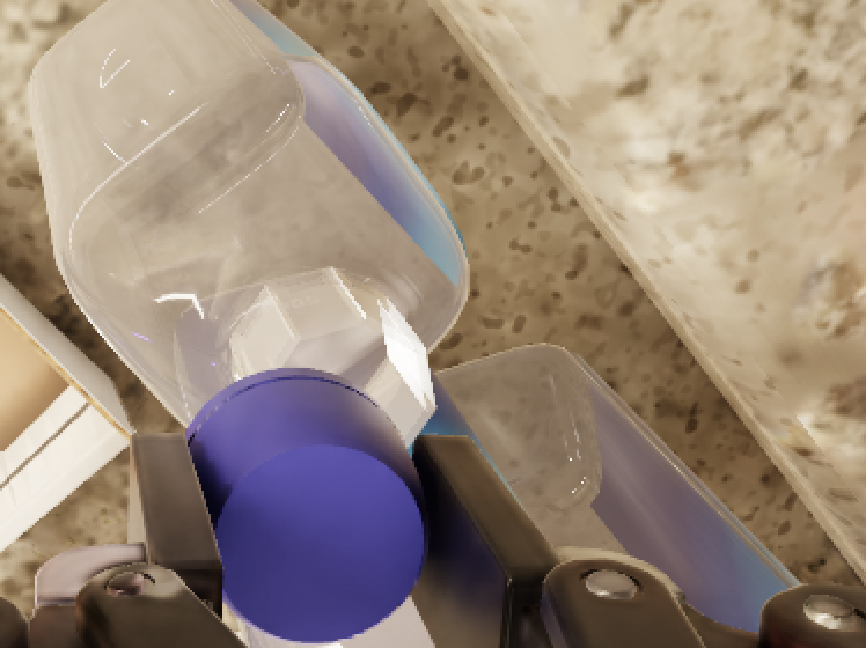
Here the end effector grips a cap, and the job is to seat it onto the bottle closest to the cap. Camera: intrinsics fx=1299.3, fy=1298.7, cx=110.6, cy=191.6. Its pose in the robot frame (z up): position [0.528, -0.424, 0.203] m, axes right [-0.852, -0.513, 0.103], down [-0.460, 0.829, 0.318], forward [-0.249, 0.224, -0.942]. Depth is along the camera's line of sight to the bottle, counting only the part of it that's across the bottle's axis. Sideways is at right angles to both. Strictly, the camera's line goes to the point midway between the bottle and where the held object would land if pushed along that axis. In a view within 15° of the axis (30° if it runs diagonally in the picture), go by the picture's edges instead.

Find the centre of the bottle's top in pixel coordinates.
(346, 401)

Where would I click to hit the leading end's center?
(288, 477)

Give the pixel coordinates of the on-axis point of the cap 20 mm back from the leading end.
(316, 540)

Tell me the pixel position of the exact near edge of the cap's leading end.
(236, 377)

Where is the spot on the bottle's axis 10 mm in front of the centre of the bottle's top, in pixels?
(366, 437)

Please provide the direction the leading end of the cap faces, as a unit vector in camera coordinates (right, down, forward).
[-0.04, -0.16, 0.99]

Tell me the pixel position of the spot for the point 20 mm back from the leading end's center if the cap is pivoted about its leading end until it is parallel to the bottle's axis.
(326, 564)

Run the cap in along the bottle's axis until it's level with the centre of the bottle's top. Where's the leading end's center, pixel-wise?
(279, 456)

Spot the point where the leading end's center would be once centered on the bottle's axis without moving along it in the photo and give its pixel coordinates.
(357, 420)

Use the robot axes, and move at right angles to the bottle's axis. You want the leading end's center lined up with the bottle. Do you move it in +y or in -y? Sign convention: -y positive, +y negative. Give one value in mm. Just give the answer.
+11.6

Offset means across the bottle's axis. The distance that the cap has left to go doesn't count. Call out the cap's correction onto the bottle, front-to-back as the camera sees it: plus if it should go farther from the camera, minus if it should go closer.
-3.2 mm

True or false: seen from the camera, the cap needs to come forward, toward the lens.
True

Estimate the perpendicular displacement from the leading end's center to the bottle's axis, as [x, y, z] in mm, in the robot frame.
[-3.6, -11.6, 0.0]

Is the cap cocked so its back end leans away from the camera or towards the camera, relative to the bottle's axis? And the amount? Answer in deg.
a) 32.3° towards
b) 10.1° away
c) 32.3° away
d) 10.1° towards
d

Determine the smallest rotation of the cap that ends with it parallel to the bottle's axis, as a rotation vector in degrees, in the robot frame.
[-6, -8, 0]

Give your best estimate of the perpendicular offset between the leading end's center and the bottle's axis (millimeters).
12.1 mm
